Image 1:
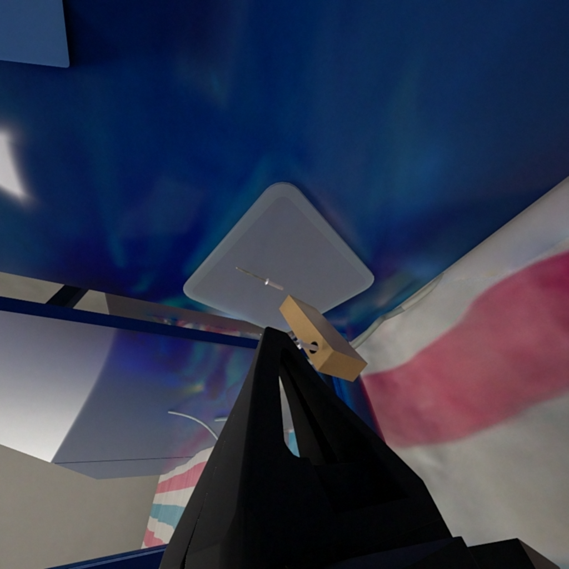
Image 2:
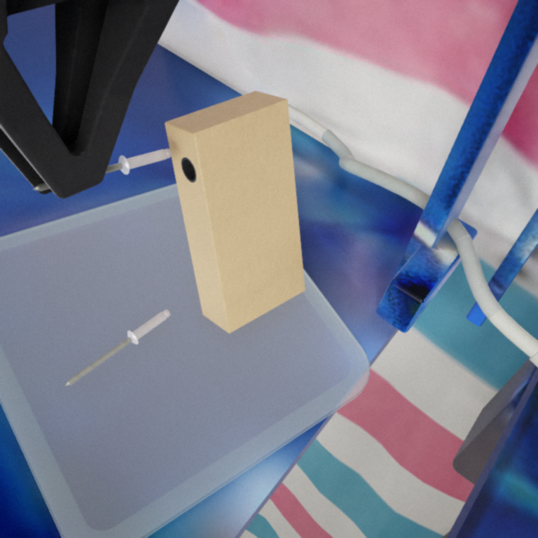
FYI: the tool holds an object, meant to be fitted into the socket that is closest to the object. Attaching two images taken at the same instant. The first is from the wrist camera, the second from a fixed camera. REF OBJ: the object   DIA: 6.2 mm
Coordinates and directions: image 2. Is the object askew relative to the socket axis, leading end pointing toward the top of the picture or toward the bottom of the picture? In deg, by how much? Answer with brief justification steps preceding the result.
Leading end at (171, 152)
30 mm back along its center line: (87, 174)
If it were straight, that would be at (88, 183)
The difference has a component of 8.3 px toward the top of the picture
At about 3.39 px/mm, that's 8.3 / 3.39 = 2.4 mm
Its tail end leans asin(2.4 / 30) = 5° that way, so its leading end points toward the bottom of the picture
=> 5° down

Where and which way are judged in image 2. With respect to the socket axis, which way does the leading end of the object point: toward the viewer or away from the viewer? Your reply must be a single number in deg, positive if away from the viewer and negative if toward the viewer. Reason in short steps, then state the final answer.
If it were straight, the object would be seen about 64° from end-on
It's seen about 60° from end-on
Its tail end leans 64 - 60 = 4° toward the viewer, so its leading end points away from the viewer
=> 4
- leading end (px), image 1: (317, 348)
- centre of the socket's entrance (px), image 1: (313, 347)
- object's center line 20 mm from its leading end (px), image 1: (296, 343)
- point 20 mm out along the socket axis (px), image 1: (292, 339)
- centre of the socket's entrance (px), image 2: (188, 170)
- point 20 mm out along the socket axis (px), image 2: (136, 190)
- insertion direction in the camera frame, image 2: [0.77, -0.41, 0.49]
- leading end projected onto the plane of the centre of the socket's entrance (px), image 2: (179, 149)
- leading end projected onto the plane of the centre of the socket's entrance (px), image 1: (321, 349)
